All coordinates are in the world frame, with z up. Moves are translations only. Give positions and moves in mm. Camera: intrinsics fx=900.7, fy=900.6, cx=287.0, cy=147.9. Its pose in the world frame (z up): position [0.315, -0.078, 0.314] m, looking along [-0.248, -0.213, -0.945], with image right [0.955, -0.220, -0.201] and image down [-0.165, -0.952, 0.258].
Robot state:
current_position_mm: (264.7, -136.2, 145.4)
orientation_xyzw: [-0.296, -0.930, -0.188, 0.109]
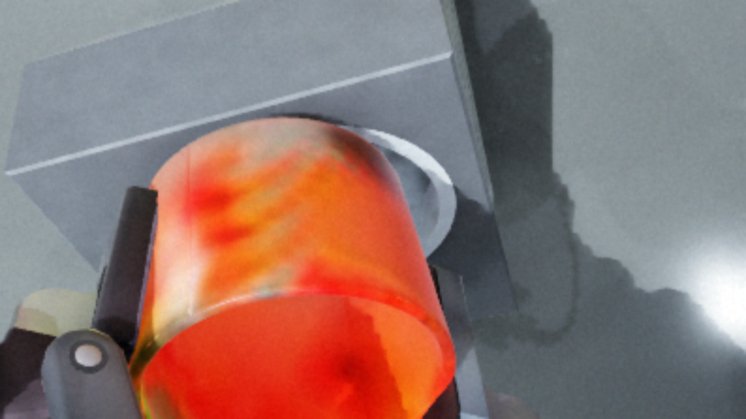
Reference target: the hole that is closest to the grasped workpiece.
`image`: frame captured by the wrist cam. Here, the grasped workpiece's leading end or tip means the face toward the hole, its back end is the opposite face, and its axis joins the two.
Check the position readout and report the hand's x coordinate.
264.7 mm

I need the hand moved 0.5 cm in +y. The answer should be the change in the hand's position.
(0.0, 5.0, 0.0)
